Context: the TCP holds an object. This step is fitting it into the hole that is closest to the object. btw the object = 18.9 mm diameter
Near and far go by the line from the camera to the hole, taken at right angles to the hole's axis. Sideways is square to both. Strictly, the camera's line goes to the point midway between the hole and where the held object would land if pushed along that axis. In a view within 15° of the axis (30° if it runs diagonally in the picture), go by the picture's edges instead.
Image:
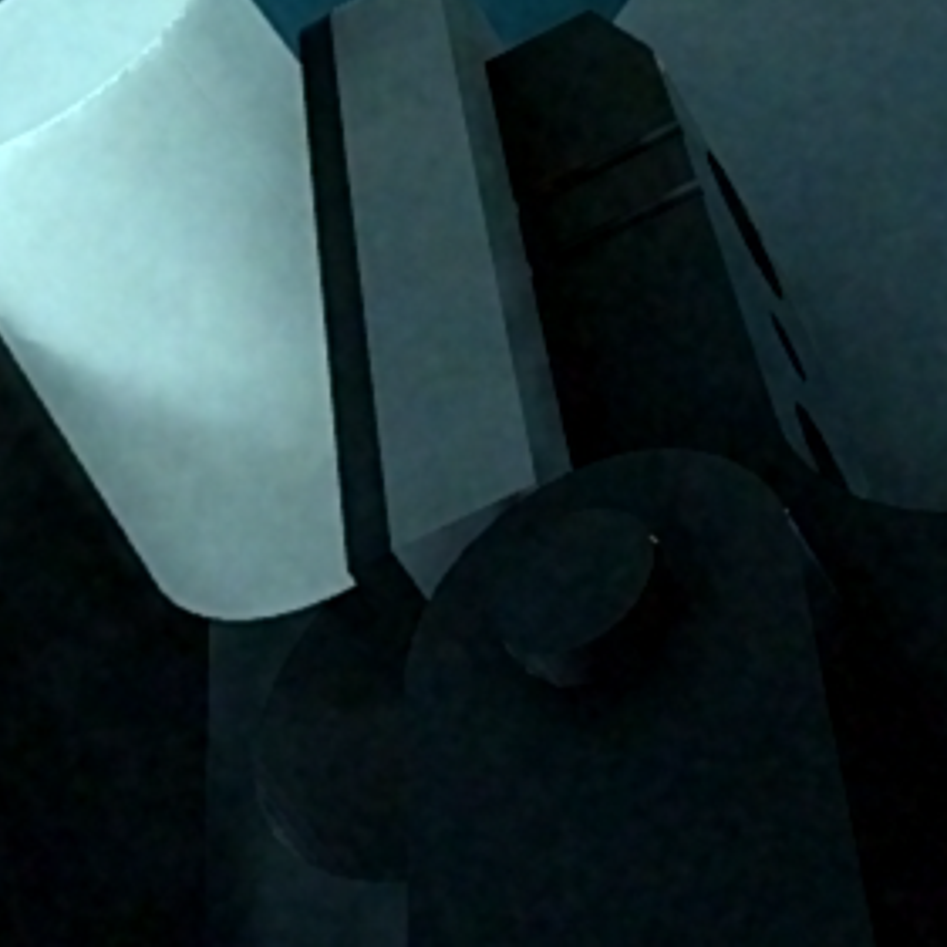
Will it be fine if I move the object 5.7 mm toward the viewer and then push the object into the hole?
Yes. It's already straight, so go ahead.
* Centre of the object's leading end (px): (334, 460)
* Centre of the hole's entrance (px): (475, 664)
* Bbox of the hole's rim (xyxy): [254, 476, 708, 882]
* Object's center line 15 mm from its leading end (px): (161, 210)
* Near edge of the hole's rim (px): (575, 810)
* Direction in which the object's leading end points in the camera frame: [0.49, 0.79, 0.35]
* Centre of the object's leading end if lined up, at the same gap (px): (376, 519)
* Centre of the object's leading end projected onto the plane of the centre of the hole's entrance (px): (430, 601)
